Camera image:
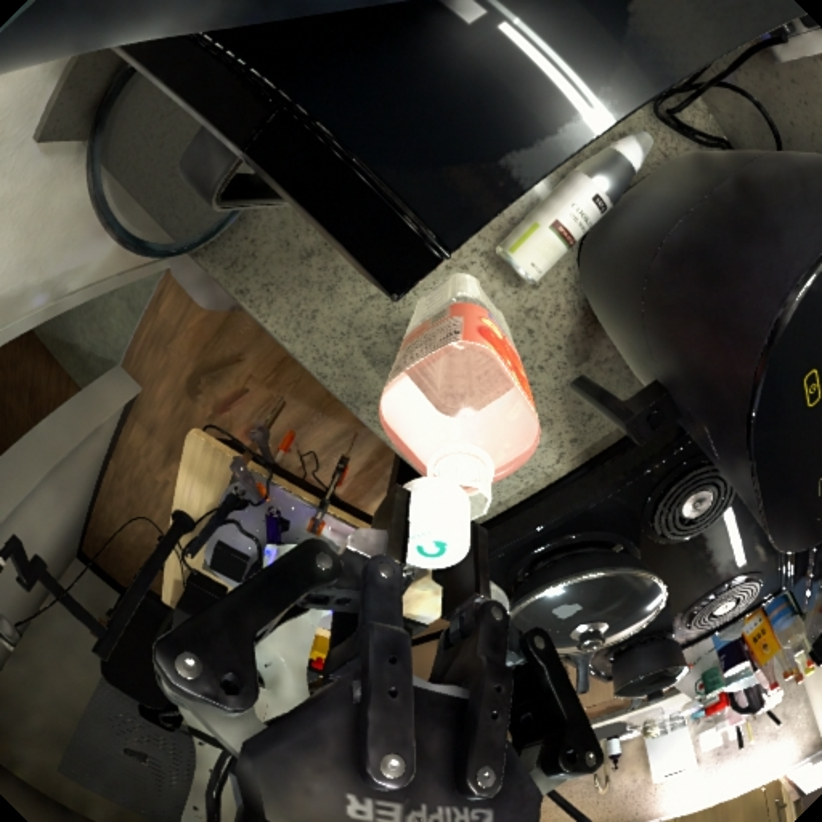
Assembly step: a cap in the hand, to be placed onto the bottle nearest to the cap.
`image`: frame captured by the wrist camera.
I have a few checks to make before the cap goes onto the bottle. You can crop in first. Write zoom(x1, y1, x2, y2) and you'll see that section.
zoom(320, 410, 510, 600)
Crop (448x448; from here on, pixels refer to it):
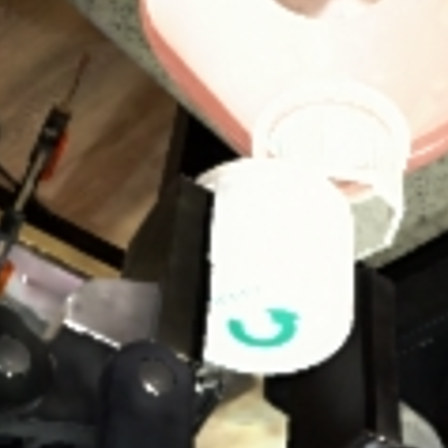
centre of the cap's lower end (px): [266, 223]
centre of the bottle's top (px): [336, 219]
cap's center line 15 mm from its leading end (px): [260, 284]
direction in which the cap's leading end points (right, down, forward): [0.10, -0.49, 0.87]
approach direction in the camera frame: [0.11, -0.50, 0.86]
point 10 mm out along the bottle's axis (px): [336, 257]
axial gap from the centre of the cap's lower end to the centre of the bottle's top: 5.7 mm
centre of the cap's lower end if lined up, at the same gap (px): [336, 240]
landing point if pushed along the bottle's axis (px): [267, 202]

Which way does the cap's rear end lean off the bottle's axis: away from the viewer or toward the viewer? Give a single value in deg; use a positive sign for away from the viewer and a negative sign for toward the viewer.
-1
